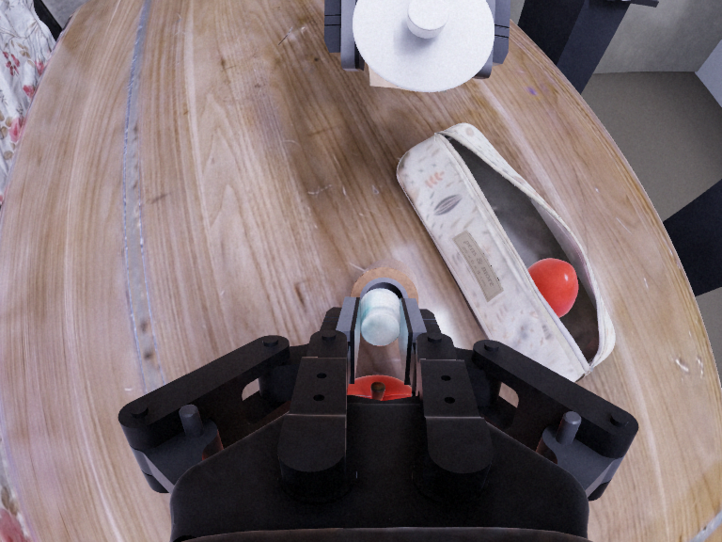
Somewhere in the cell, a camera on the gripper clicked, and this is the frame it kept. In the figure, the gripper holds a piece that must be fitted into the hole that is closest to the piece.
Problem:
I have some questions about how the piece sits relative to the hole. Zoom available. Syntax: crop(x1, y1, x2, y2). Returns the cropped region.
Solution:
crop(350, 260, 450, 360)
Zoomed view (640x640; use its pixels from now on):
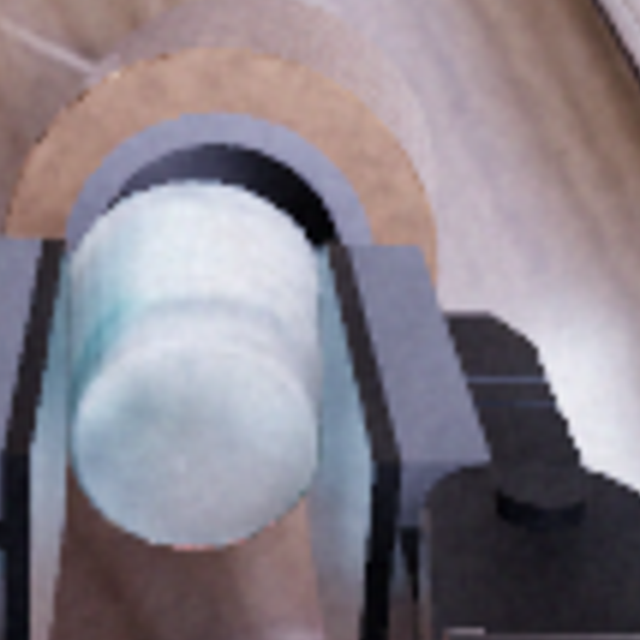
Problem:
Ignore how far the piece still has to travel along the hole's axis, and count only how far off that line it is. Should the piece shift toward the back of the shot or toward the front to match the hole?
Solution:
Toward the back
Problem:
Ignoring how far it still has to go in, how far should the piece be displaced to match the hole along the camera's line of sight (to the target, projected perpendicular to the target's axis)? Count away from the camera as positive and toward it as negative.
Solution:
+1.4 mm
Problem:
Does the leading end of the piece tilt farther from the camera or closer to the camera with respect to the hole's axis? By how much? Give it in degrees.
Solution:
Closer, 11 degrees
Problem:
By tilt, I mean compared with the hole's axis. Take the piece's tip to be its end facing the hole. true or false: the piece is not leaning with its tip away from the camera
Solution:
true
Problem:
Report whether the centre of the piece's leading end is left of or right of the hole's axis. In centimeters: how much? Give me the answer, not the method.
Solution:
Left, 0.09 cm
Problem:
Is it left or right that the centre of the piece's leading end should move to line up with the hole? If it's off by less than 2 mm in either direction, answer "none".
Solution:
none
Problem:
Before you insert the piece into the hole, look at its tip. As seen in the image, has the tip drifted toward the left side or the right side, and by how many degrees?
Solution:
The left side, 9 degrees
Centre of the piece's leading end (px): [194, 299]
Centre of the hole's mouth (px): [217, 267]
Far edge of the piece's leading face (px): [154, 404]
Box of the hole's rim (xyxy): [92, 143, 344, 387]
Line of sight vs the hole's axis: 15 degrees
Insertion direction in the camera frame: [0.15, -0.17, 0.97]
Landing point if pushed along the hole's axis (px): [212, 247]
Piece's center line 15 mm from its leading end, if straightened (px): [172, 360]
